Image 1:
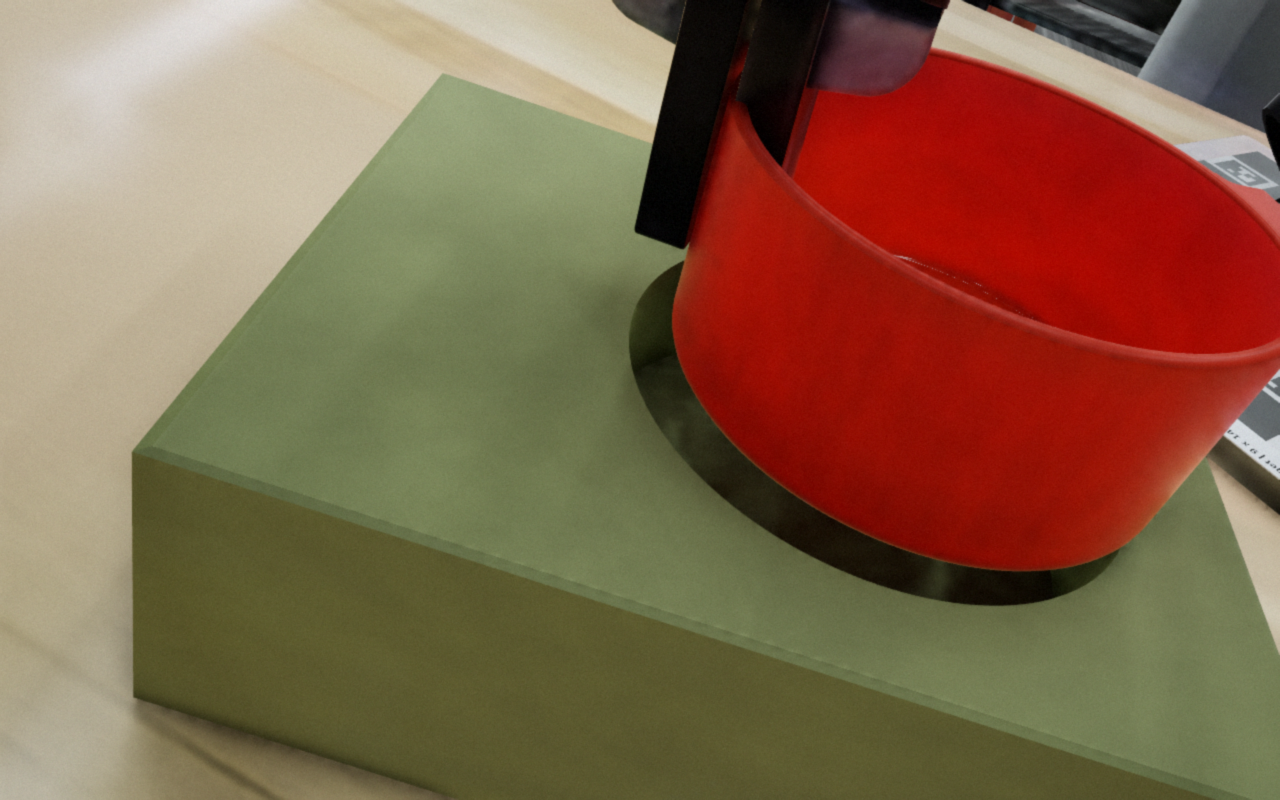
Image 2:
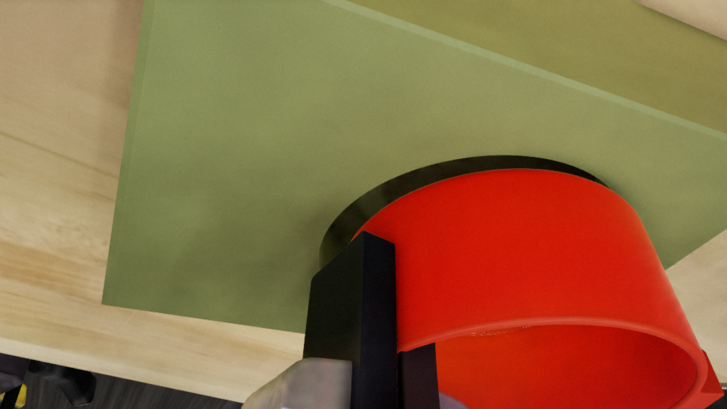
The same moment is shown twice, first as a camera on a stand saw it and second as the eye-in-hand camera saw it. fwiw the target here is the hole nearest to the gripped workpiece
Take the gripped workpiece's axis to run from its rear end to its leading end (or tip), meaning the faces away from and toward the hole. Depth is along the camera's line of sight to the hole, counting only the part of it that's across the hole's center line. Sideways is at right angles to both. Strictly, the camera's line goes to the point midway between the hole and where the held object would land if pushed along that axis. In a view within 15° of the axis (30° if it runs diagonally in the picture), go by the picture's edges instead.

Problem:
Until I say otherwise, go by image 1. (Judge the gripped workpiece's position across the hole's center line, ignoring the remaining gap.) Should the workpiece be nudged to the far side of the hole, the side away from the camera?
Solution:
No
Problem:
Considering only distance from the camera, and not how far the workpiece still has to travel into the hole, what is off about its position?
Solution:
It is too far from the camera
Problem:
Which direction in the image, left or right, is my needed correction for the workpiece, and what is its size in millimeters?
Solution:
Left, 2.7 mm
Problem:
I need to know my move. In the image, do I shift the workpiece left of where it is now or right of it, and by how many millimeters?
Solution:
Left of it, 2.7 mm
